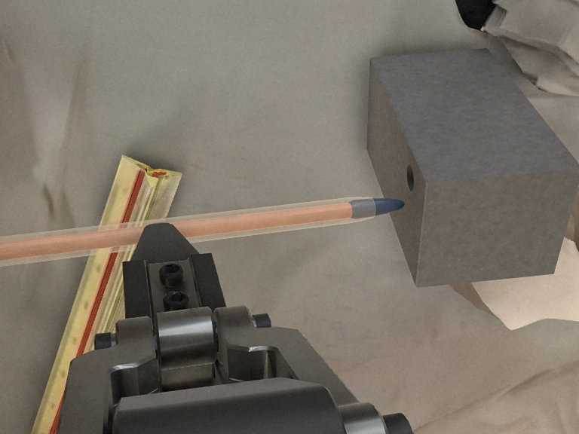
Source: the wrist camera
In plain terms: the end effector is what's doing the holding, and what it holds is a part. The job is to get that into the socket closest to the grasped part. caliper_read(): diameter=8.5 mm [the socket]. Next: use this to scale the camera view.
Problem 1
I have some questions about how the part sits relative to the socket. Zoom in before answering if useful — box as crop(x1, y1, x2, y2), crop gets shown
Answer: crop(290, 150, 440, 300)
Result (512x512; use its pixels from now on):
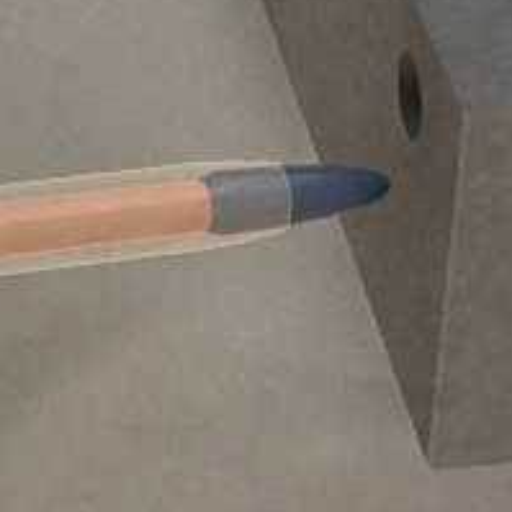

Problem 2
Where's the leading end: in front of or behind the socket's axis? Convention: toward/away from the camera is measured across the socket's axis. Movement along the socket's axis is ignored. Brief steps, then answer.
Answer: Leading end at (388, 183), socket at (409, 95)
Gap along the axis ≈ 3.4 mm
Pushed straight in, it lands at (424, 180)
Its miss has a component of 8.0 px toward the viewer
Scale that way ≈ 2.6 px/mm
Offset = 8.0 / 2.6 = 3.1 mm
=> In front

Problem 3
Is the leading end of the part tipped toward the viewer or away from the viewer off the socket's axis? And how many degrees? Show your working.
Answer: If it were straight, the part would be seen about 77° from end-on
It's seen about 63° from end-on
Its rear end leans 77 - 63 = 14° toward the viewer, so its leading end points away from the viewer
=> 14° away

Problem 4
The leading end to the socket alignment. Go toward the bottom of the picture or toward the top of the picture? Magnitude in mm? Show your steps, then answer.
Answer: Leading end at (388, 183), socket at (409, 95)
Gap along the axis ≈ 3.4 mm
Pushed straight in, it lands at (424, 180)
Its miss has a component of 86.1 px toward the bottom of the picture
Scale that way ≈ 10.86 px/mm
Offset = 86.1 / 10.86 = 7.9 mm
=> 7.9 mm up
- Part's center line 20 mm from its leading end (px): (185, 208)
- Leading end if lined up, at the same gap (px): (373, 98)
